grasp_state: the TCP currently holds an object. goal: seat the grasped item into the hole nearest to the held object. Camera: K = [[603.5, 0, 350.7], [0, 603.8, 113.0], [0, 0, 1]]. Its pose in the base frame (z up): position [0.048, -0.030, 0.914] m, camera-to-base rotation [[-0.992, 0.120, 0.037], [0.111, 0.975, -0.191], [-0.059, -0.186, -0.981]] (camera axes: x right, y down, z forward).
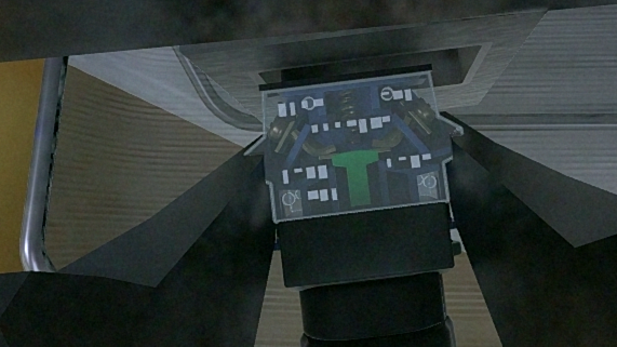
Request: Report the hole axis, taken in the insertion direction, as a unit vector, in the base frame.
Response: [0.00, -1.00, 0.00]
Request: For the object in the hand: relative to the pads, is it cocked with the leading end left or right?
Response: Left
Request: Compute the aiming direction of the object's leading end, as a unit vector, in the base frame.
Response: [0.00, -0.99, 0.10]
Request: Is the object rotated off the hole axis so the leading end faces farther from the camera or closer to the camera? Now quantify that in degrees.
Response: Closer, 6°
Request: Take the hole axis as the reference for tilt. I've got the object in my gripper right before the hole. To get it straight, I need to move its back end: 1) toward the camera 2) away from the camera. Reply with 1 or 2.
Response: 1
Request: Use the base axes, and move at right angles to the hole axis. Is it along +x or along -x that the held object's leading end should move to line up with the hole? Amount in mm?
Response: -x, 5 mm
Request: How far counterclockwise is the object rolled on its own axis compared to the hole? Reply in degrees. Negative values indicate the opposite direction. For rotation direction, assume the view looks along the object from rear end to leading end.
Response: -2
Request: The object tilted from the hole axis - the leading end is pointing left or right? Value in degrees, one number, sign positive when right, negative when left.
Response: 0
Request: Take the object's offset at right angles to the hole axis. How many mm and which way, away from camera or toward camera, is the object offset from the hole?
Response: 8 mm toward the camera.
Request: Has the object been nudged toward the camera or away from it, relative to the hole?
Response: Toward it
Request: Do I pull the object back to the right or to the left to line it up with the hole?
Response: right
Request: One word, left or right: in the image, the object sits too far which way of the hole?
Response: left
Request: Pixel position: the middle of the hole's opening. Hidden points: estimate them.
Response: x=371, y=78
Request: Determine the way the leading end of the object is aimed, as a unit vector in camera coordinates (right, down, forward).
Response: [-0.12, -0.99, 0.09]
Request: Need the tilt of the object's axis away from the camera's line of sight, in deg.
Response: 82°
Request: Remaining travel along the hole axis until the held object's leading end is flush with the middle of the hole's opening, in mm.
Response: 3 mm
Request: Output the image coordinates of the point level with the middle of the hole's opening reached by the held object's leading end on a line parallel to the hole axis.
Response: x=345, y=72
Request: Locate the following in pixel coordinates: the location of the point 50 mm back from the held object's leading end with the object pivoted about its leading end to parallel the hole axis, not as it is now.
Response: x=375, y=342
